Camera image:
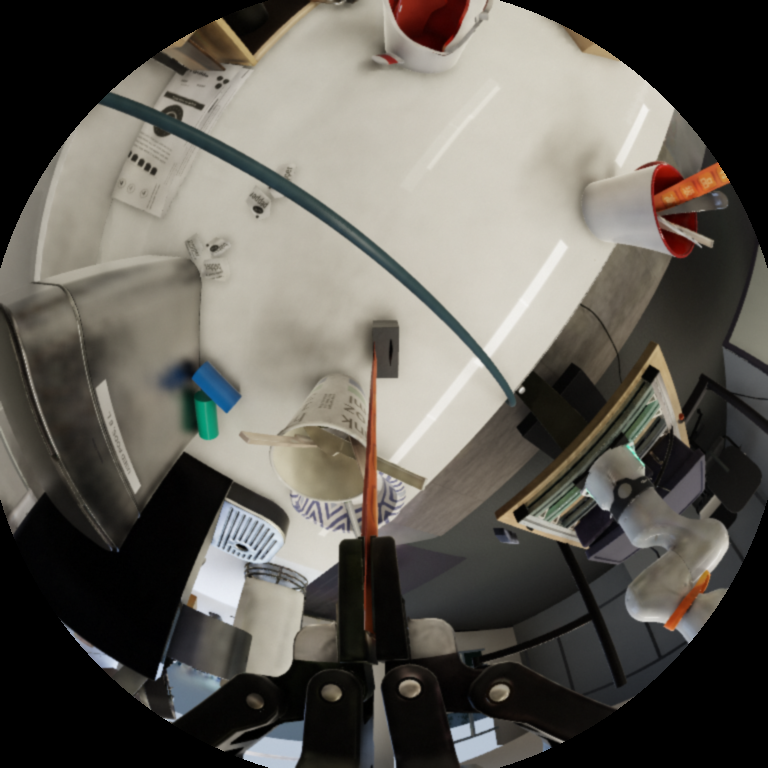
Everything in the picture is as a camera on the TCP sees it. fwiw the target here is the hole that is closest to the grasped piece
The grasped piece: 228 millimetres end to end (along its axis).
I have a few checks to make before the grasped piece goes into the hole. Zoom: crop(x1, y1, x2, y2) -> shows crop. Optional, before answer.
crop(310, 310, 420, 420)
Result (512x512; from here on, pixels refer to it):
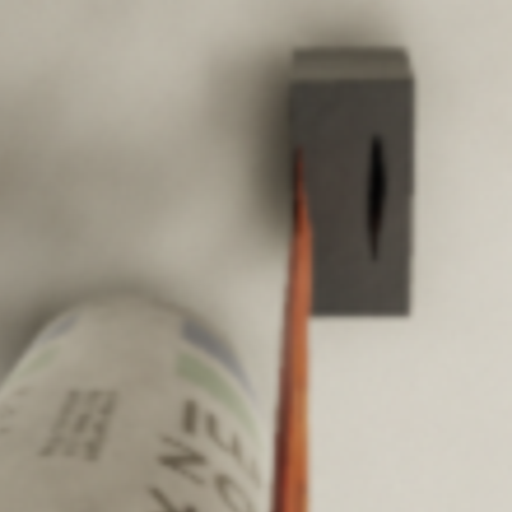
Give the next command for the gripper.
Shift the grasped piece 15 mm right. Then slide it straight in.
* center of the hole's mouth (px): [376, 199]
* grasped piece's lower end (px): [301, 207]
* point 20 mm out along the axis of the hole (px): [381, 235]
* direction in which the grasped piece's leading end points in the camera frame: [-0.02, -0.42, 0.91]
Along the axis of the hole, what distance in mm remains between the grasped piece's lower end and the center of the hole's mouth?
Unclear from this far: roughly 0 to 13 mm. A closer look would settle it.
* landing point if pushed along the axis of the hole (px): [301, 204]
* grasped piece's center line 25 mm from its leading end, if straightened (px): [300, 255]
